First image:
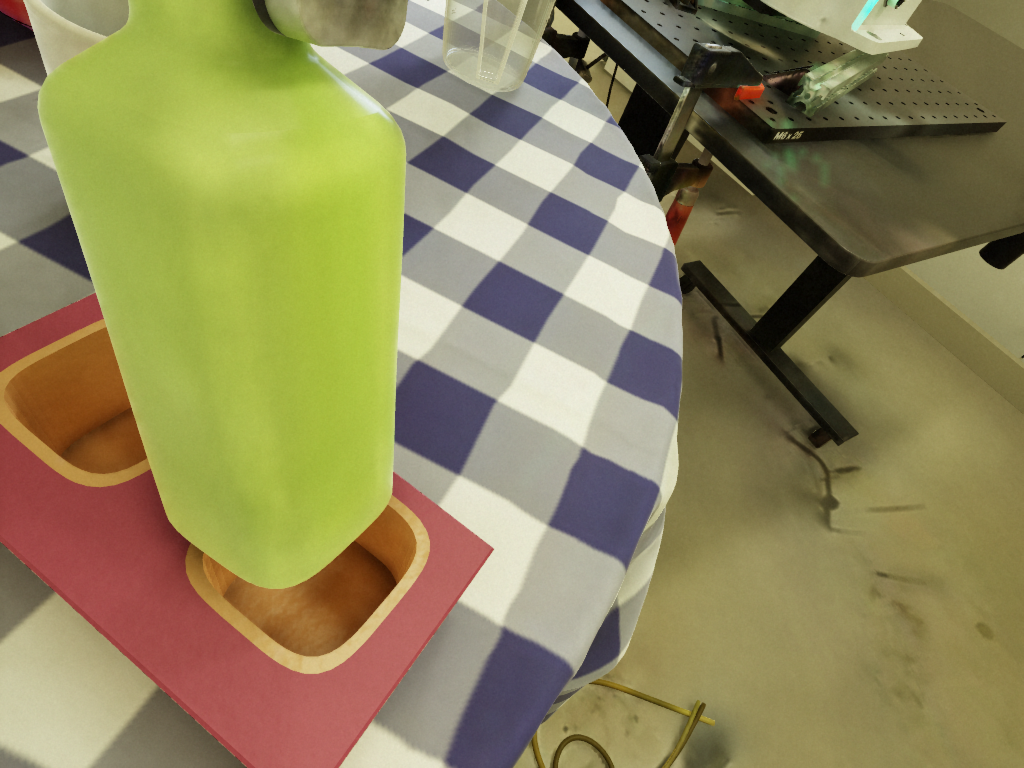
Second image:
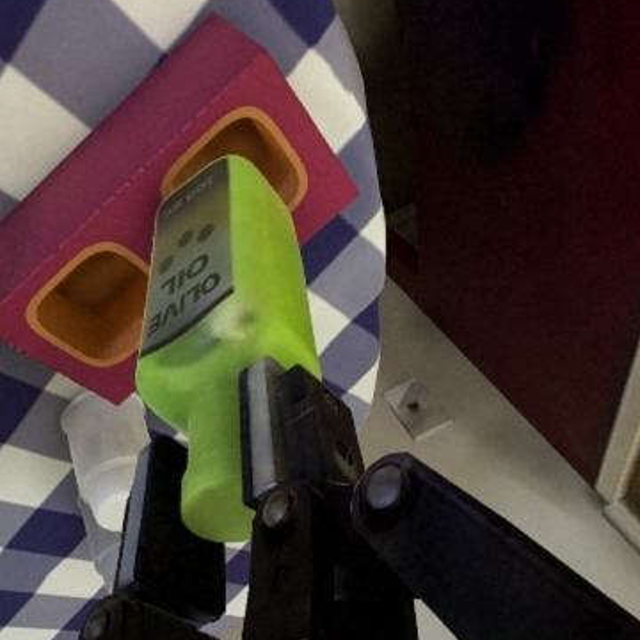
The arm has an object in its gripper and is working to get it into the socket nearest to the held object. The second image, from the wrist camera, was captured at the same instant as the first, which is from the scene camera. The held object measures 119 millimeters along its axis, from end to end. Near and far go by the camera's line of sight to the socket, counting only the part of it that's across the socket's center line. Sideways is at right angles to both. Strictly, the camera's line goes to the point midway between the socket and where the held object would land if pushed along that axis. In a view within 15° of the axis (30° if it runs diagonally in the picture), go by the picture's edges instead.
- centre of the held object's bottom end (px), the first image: (286, 502)
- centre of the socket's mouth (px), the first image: (316, 549)
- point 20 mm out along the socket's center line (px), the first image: (317, 514)
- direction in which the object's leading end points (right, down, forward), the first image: [-0.17, 0.78, 0.61]
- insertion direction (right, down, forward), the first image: [-0.28, 0.59, 0.76]
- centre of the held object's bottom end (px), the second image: (225, 219)
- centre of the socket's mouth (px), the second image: (237, 187)
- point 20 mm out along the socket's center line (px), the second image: (257, 212)
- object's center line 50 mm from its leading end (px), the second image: (234, 306)
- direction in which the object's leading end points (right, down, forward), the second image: [-0.12, -0.68, 0.72]
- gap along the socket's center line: 11.3 mm
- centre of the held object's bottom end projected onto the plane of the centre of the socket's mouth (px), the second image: (216, 205)
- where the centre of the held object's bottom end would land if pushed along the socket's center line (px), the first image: (287, 521)
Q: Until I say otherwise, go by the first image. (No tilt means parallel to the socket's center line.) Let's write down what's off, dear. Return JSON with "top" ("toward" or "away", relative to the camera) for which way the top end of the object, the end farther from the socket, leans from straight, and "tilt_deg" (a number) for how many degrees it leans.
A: {"top": "away", "tilt_deg": 15}
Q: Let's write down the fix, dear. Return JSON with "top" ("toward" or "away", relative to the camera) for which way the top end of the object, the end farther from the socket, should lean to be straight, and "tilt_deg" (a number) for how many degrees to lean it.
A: {"top": "toward", "tilt_deg": 15}
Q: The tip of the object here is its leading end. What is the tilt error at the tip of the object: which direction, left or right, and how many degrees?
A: Right, 3°
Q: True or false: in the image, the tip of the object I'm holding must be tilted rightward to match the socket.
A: False
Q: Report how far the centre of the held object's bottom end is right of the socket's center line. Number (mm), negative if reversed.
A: -6.5
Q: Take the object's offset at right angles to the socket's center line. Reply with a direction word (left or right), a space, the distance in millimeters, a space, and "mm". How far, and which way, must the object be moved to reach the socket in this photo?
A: right 6.5 mm
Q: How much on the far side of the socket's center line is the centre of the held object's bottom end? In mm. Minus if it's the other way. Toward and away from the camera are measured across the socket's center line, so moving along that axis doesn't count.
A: 7.6
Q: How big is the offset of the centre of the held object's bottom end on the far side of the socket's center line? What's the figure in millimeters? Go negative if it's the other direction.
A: 7.6
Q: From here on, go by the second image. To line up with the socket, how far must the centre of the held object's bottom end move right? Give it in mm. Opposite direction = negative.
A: 10.0
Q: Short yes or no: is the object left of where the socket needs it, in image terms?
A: Yes
